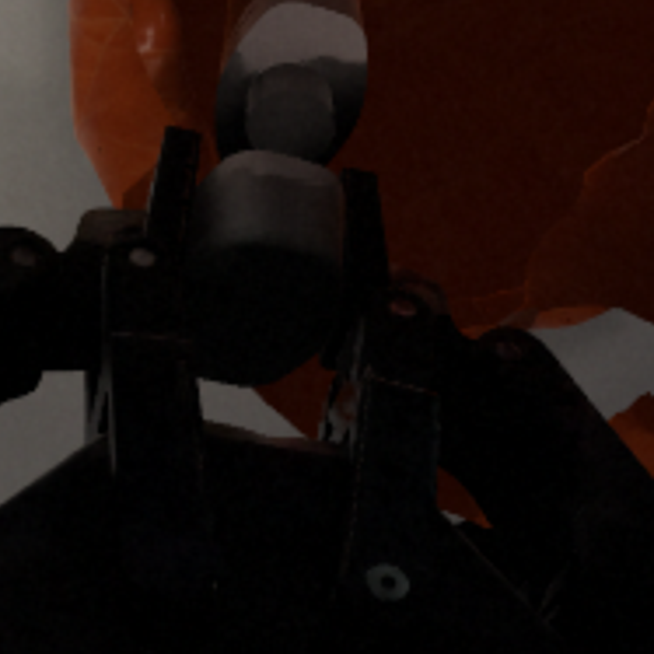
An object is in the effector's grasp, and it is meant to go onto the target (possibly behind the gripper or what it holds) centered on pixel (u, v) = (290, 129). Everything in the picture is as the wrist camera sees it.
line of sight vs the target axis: 32°
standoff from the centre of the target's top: 21 mm
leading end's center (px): (257, 234)
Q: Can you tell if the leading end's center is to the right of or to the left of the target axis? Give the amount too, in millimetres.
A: 6 mm left
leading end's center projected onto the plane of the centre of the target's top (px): (258, 172)
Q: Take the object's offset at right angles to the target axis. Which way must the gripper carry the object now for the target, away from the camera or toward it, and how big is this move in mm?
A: Toward the camera, 11 mm.
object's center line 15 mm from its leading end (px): (251, 296)
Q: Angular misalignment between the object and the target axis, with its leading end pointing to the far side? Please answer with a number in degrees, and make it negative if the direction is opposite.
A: -12
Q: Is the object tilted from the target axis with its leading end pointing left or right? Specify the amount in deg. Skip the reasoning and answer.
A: 3° right
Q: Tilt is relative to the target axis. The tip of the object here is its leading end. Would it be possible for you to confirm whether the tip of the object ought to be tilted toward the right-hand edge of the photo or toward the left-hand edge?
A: It ought to be tilted toward the left-hand edge.
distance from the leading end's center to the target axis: 13 mm
